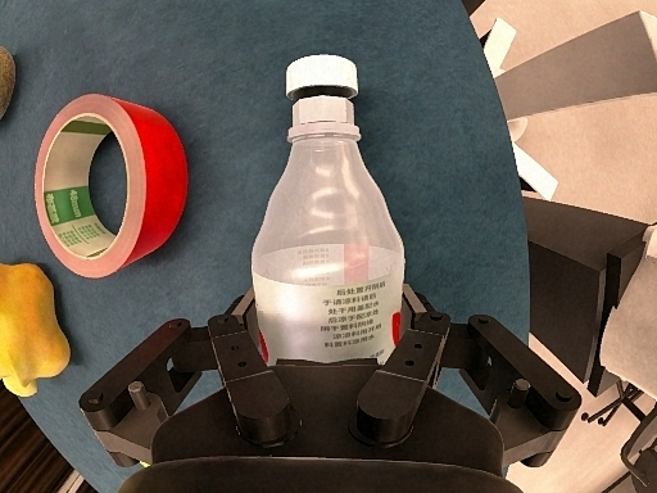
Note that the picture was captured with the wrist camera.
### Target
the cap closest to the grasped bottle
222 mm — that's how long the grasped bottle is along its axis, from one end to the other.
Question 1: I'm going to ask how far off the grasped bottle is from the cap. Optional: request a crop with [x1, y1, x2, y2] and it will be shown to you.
[200, 50, 430, 280]
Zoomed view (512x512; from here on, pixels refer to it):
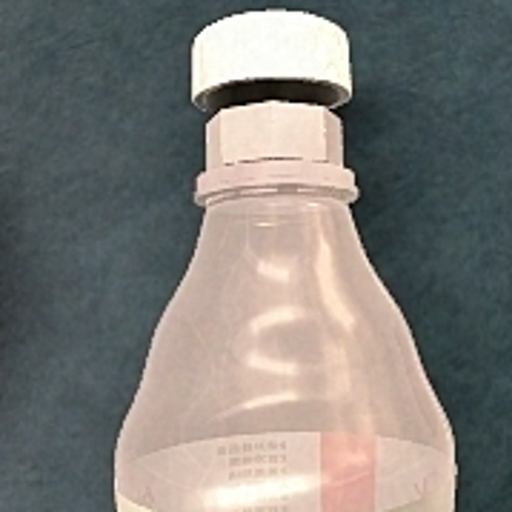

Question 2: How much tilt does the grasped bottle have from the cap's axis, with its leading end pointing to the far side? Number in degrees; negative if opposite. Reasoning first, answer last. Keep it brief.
If it were straight, the grasped bottle would be seen about 76° from end-on
It's seen about 74° from end-on
Its rear end leans 76 - 74 = 2° to the near side, so its leading end points to the far side
Answer: 2

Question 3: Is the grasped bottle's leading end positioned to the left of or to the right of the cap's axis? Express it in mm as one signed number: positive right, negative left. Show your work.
Leading end at [273, 120], cap at [272, 98]
Gap along the axis ≈ 5.5 mm
Pushed straight in, it lands at [272, 95]
Its miss has a component of 0.4 px right
Scale that way ≈ 5.03 px/mm
Offset = 0.4 / 5.03 = 0.1 mm
Answer: 0.1
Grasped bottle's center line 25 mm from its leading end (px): [277, 243]
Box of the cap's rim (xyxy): [202, 78, 341, 115]
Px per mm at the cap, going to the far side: 1.3
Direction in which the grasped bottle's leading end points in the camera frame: [-0.03, -0.98, -0.21]
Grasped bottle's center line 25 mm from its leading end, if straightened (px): [277, 244]
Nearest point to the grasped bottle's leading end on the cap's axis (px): [273, 124]
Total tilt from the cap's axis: 2°
